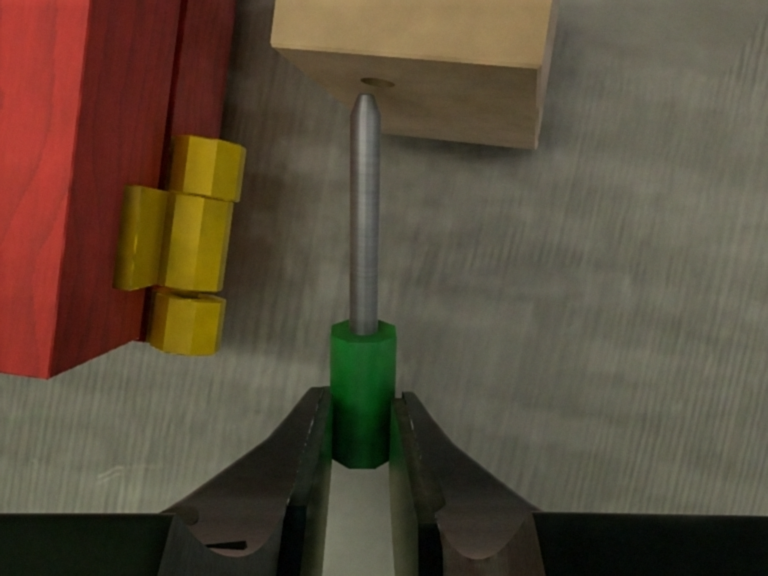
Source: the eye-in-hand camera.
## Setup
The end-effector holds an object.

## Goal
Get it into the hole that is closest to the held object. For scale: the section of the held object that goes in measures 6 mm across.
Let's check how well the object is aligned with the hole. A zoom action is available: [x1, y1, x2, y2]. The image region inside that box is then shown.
[280, 40, 470, 230]
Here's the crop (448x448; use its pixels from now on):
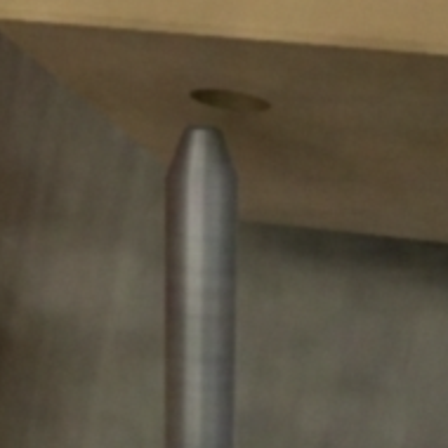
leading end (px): (202, 125)
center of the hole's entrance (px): (230, 100)
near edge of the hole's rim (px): (231, 90)
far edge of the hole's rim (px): (228, 109)
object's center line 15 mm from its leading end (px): (200, 313)
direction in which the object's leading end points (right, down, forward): [0.02, -0.95, -0.31]
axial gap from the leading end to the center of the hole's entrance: 2 mm
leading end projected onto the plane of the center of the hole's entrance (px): (206, 95)
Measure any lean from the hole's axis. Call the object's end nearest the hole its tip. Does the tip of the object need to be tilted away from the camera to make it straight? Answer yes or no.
yes
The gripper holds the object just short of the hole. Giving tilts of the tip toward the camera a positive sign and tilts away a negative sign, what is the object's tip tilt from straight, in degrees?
+13°
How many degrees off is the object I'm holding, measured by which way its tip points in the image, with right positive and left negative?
-7°
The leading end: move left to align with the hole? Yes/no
no
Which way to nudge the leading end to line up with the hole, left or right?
right
